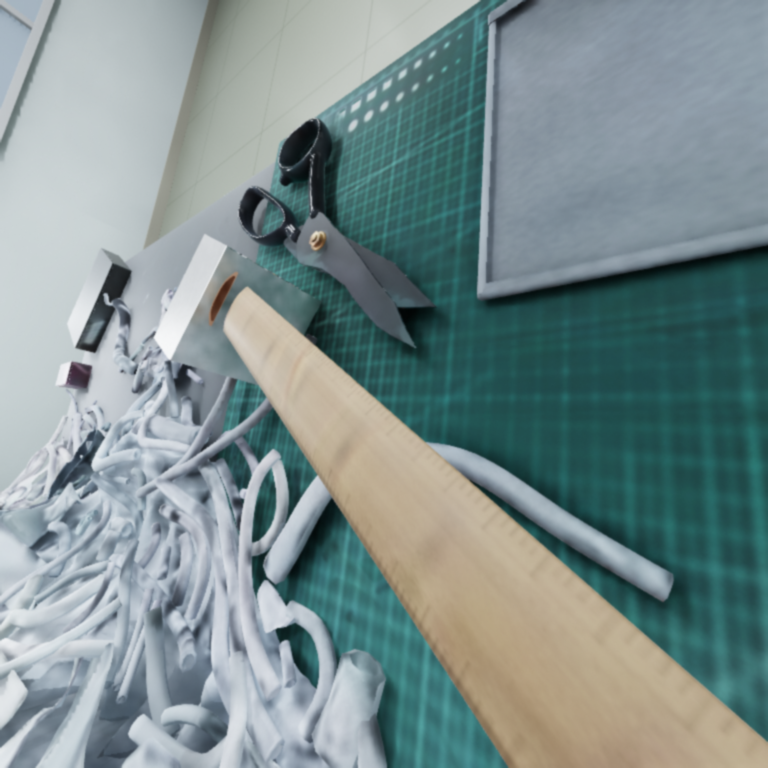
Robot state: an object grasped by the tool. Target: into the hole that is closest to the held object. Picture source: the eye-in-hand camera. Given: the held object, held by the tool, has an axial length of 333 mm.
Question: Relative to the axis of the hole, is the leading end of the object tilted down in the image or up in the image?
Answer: down
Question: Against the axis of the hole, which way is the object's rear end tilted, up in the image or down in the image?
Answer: up
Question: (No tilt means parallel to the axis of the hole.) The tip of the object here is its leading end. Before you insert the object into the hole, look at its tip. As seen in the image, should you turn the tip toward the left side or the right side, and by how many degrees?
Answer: The left side, 8 degrees
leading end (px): (233,308)
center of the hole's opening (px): (220,297)
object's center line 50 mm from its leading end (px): (260,340)
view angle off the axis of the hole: 25°
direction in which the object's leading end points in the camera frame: [-0.53, -0.42, 0.74]
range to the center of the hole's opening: 22.0 cm
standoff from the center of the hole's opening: 13.9 mm
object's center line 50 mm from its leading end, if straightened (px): (278,343)
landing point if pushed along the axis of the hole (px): (223,300)
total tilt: 9°
